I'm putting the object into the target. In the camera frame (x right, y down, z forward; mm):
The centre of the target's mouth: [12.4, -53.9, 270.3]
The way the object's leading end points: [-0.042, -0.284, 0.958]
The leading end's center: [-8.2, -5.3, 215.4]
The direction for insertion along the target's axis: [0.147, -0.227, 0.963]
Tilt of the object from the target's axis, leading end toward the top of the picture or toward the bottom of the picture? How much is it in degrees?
Up, 3 degrees

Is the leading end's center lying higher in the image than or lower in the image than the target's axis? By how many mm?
Lower, 35 mm

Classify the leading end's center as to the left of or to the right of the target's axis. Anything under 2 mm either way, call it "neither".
Left

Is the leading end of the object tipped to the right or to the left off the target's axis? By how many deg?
Left, 11 degrees
